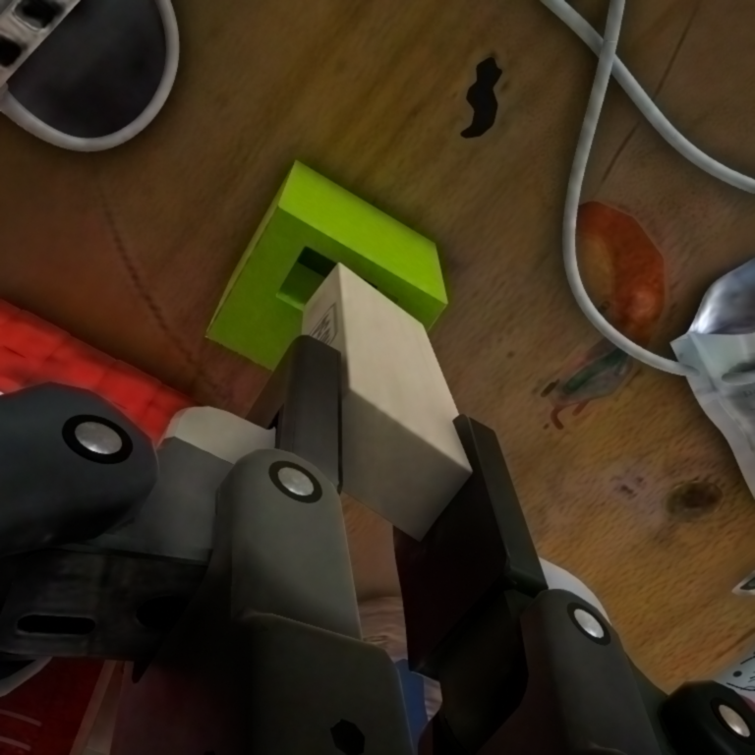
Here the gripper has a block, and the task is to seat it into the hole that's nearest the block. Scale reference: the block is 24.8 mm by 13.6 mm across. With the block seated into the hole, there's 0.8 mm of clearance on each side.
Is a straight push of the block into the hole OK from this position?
Not yet. Swing the block's tail end 3° left and 7° farther from the camera, pivoting on its leading end. Roll it 7° counterclockwise, as seen from its tail end. Shift the block 6.6 mm left and 1.1 mm farther from the camera. Then slide it straight in.
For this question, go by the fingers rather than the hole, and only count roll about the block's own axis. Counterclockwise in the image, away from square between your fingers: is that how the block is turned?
No
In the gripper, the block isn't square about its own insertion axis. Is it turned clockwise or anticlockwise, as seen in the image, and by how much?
clockwise, 7°
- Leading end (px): (363, 316)
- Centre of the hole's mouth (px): (337, 297)
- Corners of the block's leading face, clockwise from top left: (338, 261), (423, 324), (387, 368), (302, 307)
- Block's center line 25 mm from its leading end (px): (370, 352)
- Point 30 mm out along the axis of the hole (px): (331, 352)
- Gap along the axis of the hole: 12.5 mm
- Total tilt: 8°
